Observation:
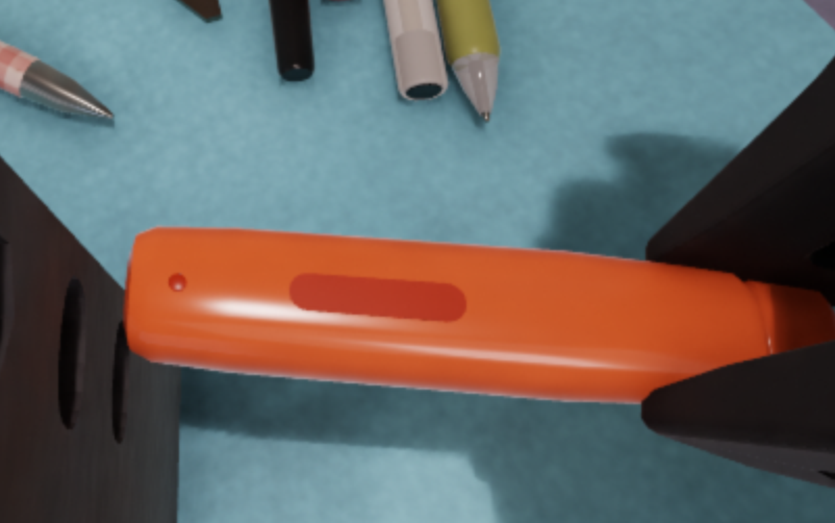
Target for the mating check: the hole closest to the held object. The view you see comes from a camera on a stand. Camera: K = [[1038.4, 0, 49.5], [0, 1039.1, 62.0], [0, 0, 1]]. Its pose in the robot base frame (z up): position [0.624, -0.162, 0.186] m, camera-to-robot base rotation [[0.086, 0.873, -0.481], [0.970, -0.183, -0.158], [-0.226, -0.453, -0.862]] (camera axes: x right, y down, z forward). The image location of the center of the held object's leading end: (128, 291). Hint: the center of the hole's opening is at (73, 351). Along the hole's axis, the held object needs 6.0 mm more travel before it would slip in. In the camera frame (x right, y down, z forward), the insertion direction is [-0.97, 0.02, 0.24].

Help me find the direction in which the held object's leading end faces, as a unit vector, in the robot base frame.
[-0.21, -0.98, 0.07]
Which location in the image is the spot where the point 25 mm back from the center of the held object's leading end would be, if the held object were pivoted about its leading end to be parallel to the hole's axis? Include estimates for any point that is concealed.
(352, 298)
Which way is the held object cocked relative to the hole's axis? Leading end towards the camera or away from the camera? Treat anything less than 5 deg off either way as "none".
none
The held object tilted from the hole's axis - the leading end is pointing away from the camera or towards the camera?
Towards
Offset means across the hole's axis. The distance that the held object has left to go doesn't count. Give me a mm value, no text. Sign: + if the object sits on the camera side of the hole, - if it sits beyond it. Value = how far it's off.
-1.7
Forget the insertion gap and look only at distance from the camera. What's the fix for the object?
Move it toward the camera.
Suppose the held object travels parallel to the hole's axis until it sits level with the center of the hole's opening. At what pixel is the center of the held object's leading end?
(78, 289)
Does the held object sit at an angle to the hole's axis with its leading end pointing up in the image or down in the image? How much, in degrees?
3 deg up
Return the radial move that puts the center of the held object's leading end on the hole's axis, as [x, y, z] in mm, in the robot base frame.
[7.1, -1.3, 0.1]
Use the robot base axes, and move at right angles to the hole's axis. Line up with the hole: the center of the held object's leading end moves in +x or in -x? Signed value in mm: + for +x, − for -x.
7.1
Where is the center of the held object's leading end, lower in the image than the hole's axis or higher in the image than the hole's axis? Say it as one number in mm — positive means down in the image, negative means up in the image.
-7.0
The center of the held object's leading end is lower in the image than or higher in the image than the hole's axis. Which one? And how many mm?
7.0 mm higher
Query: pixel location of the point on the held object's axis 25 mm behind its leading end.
(351, 308)
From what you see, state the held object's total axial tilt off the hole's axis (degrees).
4
